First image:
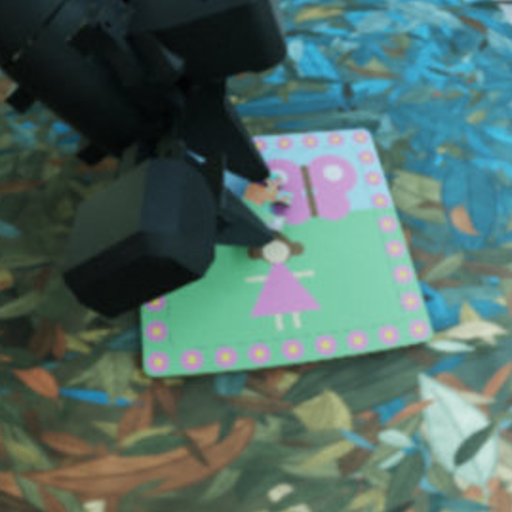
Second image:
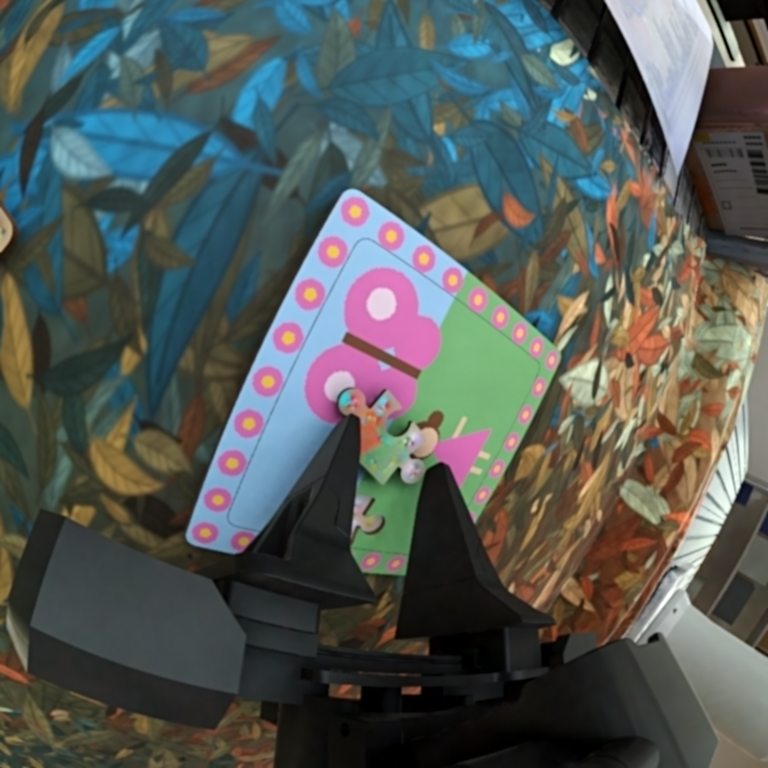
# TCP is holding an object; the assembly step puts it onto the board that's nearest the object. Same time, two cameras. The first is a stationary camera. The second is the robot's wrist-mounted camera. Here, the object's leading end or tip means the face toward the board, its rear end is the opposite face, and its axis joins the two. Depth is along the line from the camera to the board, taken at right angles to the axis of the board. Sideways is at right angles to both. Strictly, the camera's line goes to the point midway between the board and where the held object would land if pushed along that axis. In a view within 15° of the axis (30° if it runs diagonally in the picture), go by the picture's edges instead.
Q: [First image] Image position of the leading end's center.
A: x=264, y=209
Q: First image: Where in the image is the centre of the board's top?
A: x=273, y=236
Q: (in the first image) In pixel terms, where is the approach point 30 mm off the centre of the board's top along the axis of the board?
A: x=276, y=207
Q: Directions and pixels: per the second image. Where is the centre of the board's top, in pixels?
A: x=409, y=437
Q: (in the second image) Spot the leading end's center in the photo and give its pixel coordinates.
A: x=382, y=437
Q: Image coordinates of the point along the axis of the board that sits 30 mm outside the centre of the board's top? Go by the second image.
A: x=450, y=468
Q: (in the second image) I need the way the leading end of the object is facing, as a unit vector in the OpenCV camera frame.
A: [-0.40, -0.21, 0.89]
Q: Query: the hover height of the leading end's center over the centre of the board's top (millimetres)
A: 4.5 mm
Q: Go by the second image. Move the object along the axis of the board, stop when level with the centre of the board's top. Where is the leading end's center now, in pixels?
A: x=377, y=433
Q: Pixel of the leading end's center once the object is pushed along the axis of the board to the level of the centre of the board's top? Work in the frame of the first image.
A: x=263, y=213
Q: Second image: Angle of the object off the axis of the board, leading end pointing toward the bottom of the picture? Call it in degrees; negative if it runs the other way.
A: +1
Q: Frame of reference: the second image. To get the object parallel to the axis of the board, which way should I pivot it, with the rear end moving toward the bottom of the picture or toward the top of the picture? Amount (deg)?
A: Down, 1°
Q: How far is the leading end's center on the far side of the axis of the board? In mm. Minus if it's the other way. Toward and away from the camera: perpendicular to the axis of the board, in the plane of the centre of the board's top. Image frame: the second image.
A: -14.3
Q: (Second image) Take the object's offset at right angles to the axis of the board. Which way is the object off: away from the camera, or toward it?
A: toward
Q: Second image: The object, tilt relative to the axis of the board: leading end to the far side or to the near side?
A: Far side
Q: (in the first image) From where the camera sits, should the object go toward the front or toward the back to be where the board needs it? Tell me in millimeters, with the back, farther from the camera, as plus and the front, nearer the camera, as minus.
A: -14.7 mm
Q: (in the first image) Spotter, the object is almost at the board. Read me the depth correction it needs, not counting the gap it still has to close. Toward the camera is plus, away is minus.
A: +14.7 mm
